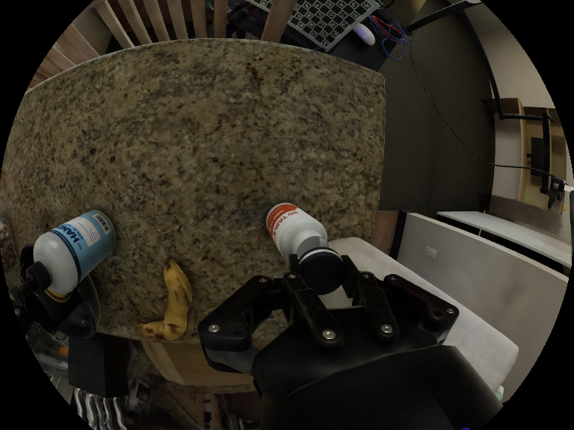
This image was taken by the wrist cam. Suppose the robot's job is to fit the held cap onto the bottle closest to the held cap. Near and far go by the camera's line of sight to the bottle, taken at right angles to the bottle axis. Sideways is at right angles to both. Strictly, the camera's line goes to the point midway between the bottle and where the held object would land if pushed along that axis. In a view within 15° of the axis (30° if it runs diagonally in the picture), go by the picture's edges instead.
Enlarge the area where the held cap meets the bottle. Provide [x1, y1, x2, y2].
[250, 210, 350, 310]
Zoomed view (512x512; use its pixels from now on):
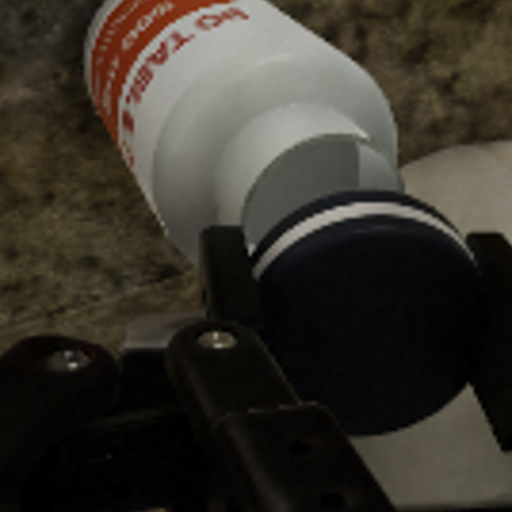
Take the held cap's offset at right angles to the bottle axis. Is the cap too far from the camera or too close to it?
Too far from the camera, by 6.8 mm.
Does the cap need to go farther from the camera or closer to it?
Closer to the camera, by 6.8 mm.
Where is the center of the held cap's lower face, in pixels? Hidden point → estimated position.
[357, 295]
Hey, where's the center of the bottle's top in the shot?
[325, 217]
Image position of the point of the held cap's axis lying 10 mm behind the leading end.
[367, 327]
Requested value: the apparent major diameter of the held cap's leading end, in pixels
238 px
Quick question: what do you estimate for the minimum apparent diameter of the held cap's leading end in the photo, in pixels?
198 px
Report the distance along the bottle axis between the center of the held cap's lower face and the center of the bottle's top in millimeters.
13.7 mm
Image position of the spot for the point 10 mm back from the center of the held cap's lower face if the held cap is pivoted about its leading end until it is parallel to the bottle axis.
[382, 324]
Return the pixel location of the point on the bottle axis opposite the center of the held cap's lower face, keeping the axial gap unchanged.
[357, 252]
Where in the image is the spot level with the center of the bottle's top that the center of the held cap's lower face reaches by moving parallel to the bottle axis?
[326, 258]
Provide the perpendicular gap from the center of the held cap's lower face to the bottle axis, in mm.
8.3 mm
